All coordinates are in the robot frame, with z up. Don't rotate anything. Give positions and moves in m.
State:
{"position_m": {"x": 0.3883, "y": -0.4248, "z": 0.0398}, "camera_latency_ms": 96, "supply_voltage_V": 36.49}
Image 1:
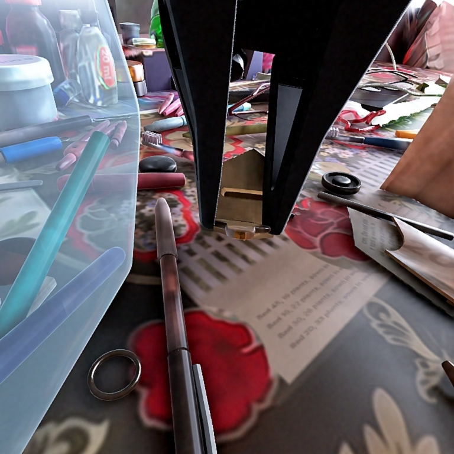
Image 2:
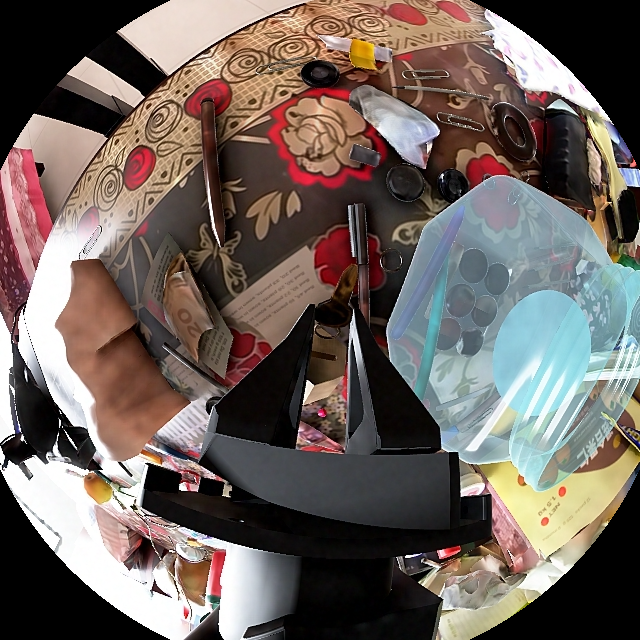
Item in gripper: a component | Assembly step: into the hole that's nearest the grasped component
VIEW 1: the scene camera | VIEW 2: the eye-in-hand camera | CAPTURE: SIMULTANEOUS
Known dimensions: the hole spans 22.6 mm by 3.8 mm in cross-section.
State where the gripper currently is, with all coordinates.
{"x": 0.3883, "y": -0.4248, "z": 0.0398}
